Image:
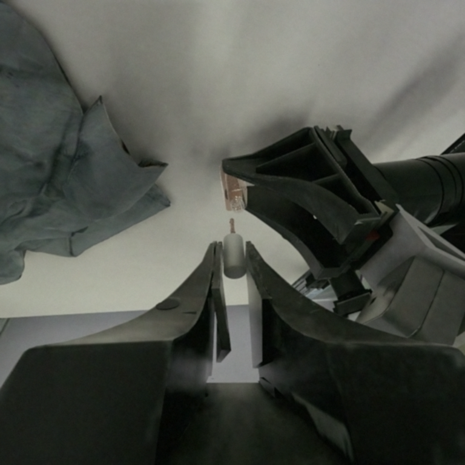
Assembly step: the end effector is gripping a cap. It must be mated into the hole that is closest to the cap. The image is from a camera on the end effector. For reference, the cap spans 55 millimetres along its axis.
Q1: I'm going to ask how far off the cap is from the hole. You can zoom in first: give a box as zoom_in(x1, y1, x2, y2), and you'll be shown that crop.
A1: zoom_in(170, 180, 270, 280)
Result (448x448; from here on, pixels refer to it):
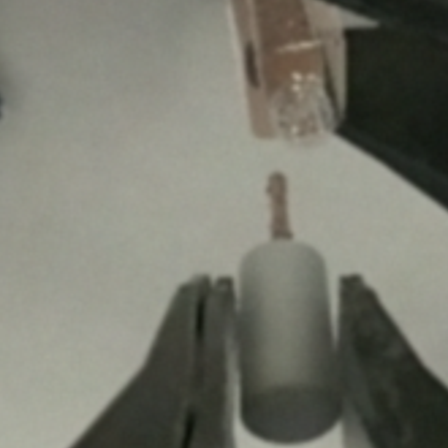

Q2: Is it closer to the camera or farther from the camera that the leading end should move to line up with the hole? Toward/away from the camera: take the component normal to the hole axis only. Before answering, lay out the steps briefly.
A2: Leading end at [276, 178], hole at [305, 133]
Gap along the axis ≈ 6.4 mm
Pushed straight in, it lands at [271, 153]
Its miss has a component of 12.2 px farther from the camera
Scale that way ≈ 3.63 px/mm
Offset = 12.2 / 3.63 = 3.4 mm
Answer: closer

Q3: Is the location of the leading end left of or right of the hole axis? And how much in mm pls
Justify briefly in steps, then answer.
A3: Leading end at [276, 178], hole at [305, 133]
Gap along the axis ≈ 6.4 mm
Pushed straight in, it lands at [271, 153]
Its miss has a component of 36.9 px left
Scale that way ≈ 5.3 px/mm
Offset = 36.9 / 5.3 = 7.0 mm
Answer: left, 7.0 mm

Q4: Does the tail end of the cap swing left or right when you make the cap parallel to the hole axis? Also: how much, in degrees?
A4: right, 4°

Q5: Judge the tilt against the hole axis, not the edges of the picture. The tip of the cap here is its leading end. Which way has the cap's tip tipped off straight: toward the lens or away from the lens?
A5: Away from the lens, by 11°.

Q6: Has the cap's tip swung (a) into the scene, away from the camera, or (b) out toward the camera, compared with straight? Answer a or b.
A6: a

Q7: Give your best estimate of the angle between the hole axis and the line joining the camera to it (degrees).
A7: 47°

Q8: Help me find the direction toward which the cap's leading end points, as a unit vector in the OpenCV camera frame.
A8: [-0.04, -0.68, 0.74]

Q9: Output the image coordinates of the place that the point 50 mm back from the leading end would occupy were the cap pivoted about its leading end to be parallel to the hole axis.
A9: [321, 422]

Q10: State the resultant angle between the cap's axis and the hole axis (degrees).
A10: 11°
